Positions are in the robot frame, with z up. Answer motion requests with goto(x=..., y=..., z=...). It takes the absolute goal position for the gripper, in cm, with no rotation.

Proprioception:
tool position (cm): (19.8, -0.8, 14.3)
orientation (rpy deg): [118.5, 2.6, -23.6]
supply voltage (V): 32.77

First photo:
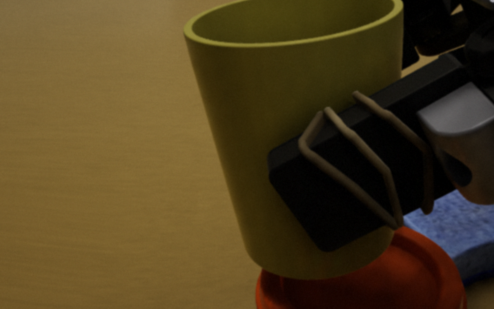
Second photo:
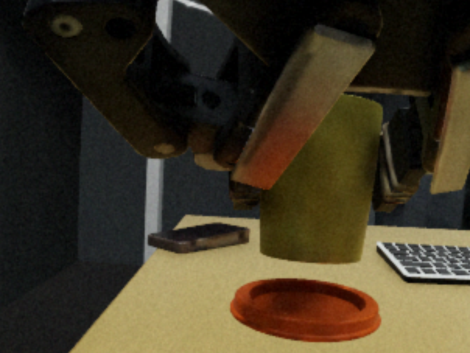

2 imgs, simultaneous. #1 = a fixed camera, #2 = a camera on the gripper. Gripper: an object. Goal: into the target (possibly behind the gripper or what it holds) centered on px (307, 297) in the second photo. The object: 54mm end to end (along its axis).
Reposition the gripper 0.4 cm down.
goto(x=19.8, y=-0.8, z=13.9)
